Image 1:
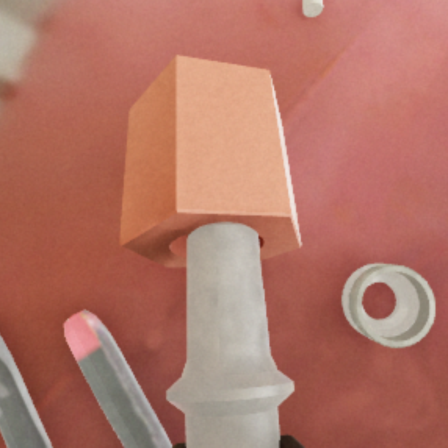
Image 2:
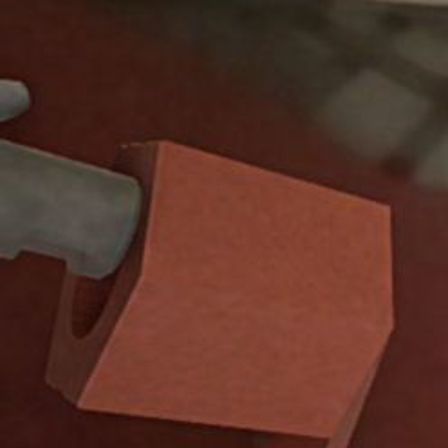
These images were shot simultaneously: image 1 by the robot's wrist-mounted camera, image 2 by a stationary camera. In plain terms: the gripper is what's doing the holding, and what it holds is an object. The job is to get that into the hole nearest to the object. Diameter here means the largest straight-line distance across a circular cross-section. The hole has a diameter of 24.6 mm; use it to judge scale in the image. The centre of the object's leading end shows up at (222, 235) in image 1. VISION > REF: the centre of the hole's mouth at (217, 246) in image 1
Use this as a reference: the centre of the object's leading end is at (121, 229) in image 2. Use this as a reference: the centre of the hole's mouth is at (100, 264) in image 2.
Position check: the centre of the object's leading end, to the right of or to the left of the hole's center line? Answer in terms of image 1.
Right
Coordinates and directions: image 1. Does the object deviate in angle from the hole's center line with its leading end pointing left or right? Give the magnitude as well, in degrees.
Right, 0.5 degrees
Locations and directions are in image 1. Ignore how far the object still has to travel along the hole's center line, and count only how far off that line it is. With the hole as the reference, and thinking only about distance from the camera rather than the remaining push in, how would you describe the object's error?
Closer to the camera than the target
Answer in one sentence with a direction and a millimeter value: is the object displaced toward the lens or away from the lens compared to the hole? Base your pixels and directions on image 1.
It is displaced 10.6 mm toward the lens.
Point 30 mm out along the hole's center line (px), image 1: (224, 372)
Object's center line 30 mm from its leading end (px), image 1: (230, 379)
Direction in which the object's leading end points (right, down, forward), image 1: [-0.07, -0.91, 0.41]
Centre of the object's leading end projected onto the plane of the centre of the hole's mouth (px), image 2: (126, 230)
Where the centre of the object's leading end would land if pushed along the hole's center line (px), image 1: (222, 232)
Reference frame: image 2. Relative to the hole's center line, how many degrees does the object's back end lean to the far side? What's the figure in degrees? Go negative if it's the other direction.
-0.8
